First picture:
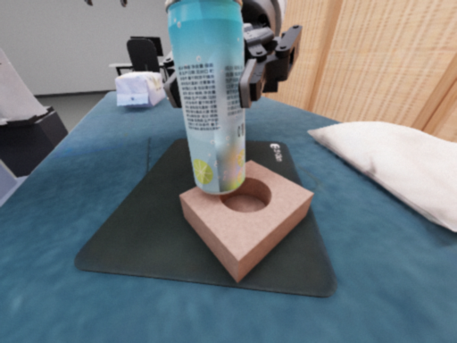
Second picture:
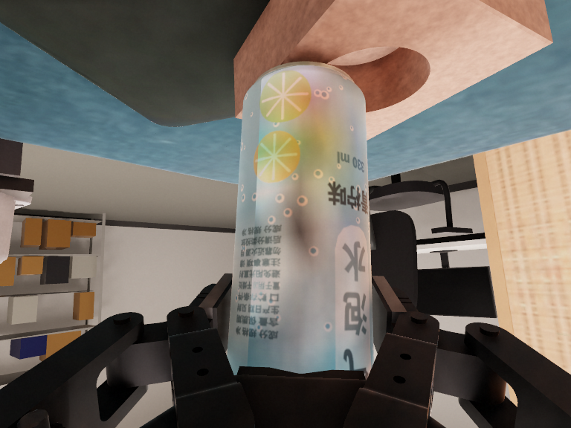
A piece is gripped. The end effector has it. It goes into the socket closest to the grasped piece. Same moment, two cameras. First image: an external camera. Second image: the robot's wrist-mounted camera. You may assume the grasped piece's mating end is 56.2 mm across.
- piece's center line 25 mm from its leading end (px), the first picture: (218, 162)
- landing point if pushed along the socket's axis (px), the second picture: (303, 86)
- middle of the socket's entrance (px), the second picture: (365, 86)
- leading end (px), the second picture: (303, 95)
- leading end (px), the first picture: (220, 182)
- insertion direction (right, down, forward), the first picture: [0.01, 0.82, 0.57]
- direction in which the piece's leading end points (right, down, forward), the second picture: [0.03, -0.97, 0.23]
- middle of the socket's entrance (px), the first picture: (245, 192)
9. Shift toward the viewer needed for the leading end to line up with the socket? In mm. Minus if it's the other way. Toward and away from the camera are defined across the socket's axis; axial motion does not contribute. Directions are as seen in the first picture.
12.2
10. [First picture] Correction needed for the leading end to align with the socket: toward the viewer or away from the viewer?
toward
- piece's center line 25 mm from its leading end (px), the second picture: (302, 144)
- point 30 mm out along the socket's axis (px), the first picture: (246, 169)
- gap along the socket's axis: 4.4 mm
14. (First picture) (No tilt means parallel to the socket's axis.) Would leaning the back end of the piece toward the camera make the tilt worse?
No
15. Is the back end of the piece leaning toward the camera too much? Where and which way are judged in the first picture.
No
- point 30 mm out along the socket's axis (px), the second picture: (371, 146)
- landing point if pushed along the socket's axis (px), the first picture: (220, 185)
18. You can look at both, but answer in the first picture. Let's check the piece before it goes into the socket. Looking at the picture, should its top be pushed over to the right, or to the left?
Right
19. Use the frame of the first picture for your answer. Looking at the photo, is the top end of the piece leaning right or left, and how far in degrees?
Left, 3°
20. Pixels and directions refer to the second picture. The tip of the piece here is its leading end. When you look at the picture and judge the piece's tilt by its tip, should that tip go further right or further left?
The tip should go further left.
